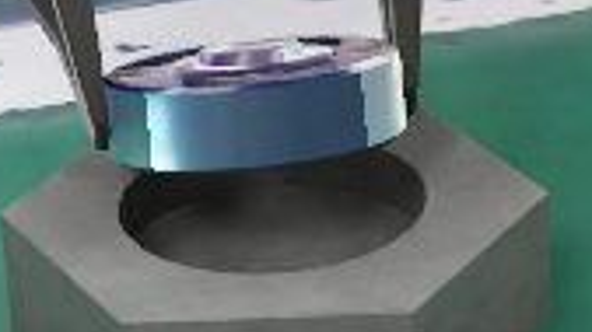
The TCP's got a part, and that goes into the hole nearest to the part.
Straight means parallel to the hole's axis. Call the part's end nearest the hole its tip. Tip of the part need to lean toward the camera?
No
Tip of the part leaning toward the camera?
Yes
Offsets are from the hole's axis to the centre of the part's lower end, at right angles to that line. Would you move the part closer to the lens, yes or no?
Yes
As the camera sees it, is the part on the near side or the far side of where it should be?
the far side
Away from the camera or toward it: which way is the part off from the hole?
away
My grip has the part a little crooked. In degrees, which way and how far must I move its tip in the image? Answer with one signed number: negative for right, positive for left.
2°
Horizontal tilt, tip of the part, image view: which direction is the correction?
Left
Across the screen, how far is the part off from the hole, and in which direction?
2 mm to the left
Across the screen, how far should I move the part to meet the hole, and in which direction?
2 mm to the right
